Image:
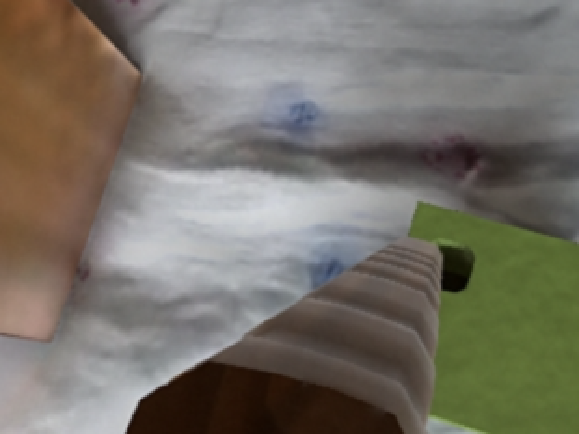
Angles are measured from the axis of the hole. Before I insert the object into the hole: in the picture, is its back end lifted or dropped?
Dropped
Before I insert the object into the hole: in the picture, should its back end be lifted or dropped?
Lifted
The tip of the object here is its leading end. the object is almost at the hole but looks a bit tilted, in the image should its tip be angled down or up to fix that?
its tip should be angled down.
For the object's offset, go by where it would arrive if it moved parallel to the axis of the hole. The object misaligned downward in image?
Yes
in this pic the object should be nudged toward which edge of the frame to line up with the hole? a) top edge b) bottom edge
a
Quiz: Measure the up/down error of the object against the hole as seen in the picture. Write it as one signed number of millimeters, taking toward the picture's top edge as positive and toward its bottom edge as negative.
-2.4 mm
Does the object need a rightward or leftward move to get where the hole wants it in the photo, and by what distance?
Rightward, 4.3 mm
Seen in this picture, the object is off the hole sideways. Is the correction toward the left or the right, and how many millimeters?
Toward the right, 4.3 mm
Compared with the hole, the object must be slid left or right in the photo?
Right
